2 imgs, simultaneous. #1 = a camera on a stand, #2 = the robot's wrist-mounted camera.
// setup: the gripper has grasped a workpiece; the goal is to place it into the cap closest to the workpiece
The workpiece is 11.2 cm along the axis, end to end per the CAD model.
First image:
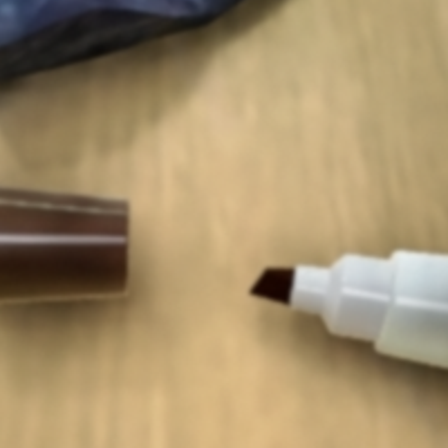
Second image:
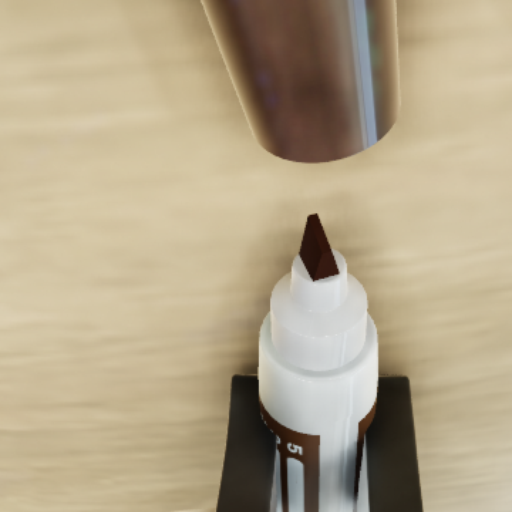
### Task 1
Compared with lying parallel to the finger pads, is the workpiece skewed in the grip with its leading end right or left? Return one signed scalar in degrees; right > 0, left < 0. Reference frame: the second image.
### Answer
-1
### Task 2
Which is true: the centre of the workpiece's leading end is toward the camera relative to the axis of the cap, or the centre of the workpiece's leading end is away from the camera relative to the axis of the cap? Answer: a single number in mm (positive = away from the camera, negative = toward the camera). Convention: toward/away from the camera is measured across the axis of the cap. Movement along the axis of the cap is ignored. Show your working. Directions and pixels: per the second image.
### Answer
The second image: leading end at (318, 224), cap at (325, 112)
The first image: leading end at (250, 282), cap at (127, 247)
Let g be the gap along the axis, d the offset away from the second image's camera, and s the offset to the right in the second image
s ≈ -3.5 mm
In the second image it looks 12.9 mm out along the axis: 0.78 g - 0.62 d - 0.02 s = 12.9
In the first image it looks 19.5 mm out along the axis: 1.0 g = 19.5
Solving: g = 19.5 mm, d = 3.8 mm
=> 3.8
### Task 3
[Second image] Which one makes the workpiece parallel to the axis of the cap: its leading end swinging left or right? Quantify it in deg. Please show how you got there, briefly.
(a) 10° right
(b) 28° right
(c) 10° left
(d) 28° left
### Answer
Leading end at (318, 224)
50 mm back along its center line: (316, 441)
If it were straight, that would be at (372, 433)
The difference has a component of 56.9 px left
At about 6.33 px/mm, that's 56.9 / 6.33 = 9.0 mm
Its tail end leans asin(9.0 / 50) = 10° that way, so its leading end points right
=> c
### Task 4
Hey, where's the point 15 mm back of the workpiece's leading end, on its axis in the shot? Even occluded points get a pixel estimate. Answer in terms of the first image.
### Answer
(347, 298)
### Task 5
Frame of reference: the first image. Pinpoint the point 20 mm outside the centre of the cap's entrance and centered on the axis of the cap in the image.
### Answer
(255, 249)
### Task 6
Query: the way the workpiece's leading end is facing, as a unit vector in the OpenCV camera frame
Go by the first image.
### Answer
[-0.97, -0.17, 0.19]
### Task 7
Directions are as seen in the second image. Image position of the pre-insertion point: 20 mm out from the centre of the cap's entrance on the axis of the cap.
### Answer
(353, 243)
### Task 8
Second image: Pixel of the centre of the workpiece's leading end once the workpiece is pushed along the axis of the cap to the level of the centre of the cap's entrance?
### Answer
(286, 97)
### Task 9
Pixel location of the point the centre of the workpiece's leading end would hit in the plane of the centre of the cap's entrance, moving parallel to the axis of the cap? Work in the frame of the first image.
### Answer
(127, 280)
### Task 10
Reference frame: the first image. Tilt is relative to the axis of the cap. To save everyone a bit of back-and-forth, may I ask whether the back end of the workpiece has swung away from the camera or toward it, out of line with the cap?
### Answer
Toward
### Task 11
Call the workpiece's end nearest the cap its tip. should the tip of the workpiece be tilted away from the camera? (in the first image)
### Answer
no
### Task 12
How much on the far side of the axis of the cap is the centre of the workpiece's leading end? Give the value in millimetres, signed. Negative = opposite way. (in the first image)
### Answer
0.4
